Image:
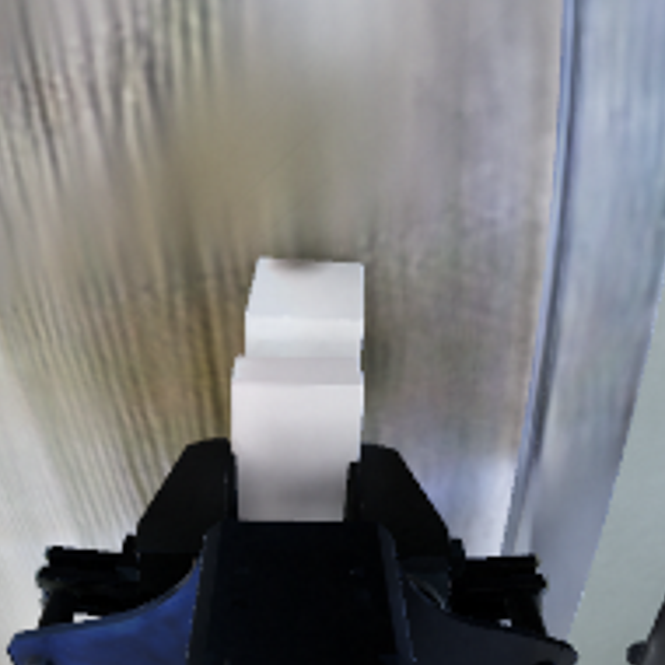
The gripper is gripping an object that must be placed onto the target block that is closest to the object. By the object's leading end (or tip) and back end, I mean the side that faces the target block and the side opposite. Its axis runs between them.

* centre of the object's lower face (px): (293, 460)
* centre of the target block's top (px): (299, 408)
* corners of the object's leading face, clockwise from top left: (235, 354), (358, 356), (344, 549), (236, 547)
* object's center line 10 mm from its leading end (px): (293, 482)
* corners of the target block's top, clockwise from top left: (246, 315), (364, 323), (344, 485), (244, 477)
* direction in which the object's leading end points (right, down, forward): [0.04, -0.21, 0.98]
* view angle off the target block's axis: 41.6°
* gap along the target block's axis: 19.8 mm
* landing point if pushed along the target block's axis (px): (299, 408)
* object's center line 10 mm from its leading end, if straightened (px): (290, 488)
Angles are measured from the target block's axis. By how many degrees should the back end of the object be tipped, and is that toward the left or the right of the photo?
3.3°, toward the left.
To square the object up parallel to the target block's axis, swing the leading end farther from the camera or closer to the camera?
closer
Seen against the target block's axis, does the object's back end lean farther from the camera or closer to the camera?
closer
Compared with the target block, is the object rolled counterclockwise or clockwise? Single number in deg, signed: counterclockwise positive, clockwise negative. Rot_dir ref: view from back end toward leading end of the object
1.5
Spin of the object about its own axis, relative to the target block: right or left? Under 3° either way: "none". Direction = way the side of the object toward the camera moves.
none
